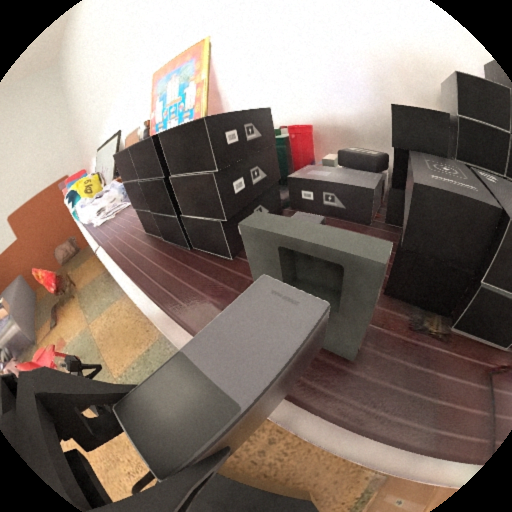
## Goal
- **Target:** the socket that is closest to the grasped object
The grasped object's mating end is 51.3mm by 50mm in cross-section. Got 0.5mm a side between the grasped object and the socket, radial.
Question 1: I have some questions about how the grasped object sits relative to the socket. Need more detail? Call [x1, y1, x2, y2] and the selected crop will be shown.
[140, 202, 450, 512]
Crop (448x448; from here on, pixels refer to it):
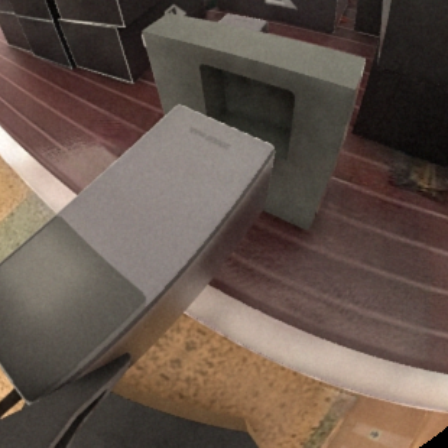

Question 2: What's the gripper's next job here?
Shift the grasped object 5.0 mm left and 2.6 mm toward the camera. Then slide it straight in.

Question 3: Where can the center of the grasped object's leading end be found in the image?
(225, 156)

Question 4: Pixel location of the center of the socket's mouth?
(245, 114)

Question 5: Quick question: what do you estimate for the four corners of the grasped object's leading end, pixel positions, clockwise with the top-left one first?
(178, 101), (277, 144), (266, 204), (189, 164)

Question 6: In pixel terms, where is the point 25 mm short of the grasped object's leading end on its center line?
(194, 193)

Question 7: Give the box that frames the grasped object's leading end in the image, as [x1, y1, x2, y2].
[178, 101, 277, 204]

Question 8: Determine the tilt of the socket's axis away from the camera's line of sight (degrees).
52.4

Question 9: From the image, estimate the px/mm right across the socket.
1.9

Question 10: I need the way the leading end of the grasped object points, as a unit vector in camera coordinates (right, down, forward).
[0.64, -0.54, 0.55]

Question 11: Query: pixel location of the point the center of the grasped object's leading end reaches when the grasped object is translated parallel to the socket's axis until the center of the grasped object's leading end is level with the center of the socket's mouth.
(250, 123)

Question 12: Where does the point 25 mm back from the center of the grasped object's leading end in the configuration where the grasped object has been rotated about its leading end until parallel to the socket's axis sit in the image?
(194, 194)
